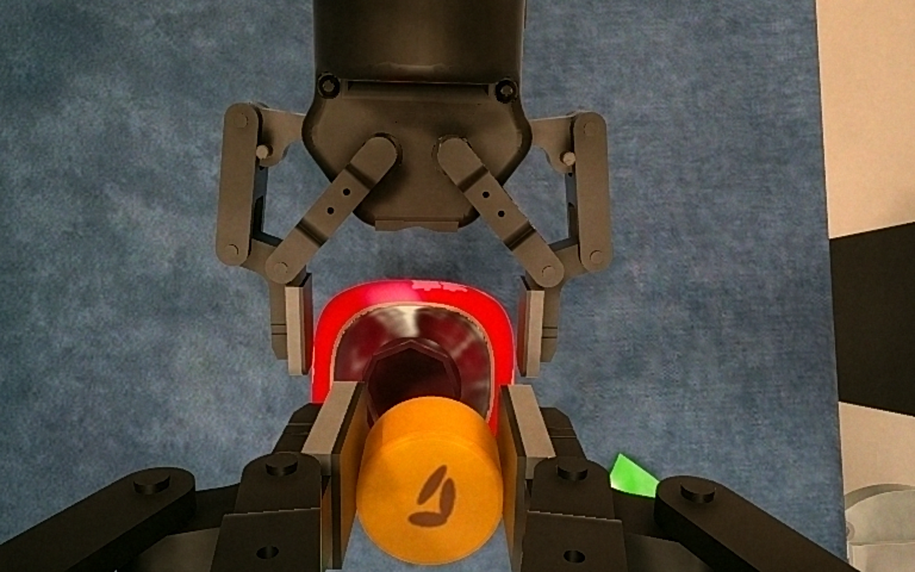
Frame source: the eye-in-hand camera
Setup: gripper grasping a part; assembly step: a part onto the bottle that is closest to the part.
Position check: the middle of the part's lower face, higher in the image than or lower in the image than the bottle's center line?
Lower
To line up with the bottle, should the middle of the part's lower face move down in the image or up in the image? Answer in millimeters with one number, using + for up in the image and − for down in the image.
13.3
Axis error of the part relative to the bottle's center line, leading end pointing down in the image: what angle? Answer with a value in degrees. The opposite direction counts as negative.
-17
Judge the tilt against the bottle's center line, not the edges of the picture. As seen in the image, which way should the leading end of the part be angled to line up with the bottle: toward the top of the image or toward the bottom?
bottom
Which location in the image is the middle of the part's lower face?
[431, 459]
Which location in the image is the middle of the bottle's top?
[409, 393]
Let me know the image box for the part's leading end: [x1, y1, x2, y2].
[362, 396, 498, 519]
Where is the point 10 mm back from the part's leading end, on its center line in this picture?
[430, 482]
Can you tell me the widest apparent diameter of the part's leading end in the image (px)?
136
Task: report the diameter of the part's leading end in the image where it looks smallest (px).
123
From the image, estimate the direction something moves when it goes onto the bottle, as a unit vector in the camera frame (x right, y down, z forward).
[-0.04, 0.05, 1.00]
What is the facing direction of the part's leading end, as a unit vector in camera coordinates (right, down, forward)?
[-0.03, -0.24, 0.97]
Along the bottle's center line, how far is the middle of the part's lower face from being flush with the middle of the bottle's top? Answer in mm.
Hard to tell when looking along the axis: probably 9 to 27 mm. A look from the side would help.
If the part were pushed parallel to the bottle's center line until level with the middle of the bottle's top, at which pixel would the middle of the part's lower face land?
[430, 449]
